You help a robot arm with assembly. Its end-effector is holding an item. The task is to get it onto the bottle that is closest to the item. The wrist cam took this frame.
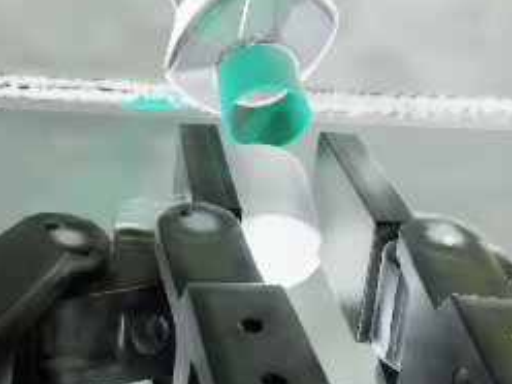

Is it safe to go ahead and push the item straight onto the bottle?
Not yet. Tilt the item's rear end 2° nearer to the camera, pivoting on its leading end. Move the item 7 mm to the right and 8 mm further from the camera. Then slide it straight on.
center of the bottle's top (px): (266, 119)
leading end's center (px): (247, 185)
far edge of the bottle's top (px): (272, 150)
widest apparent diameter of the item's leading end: 117 px
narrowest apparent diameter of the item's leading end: 79 px
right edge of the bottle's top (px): (310, 110)
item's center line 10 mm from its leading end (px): (255, 223)
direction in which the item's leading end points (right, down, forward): [-0.01, -0.61, 0.79]
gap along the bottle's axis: 27 mm
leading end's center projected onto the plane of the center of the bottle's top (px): (231, 99)
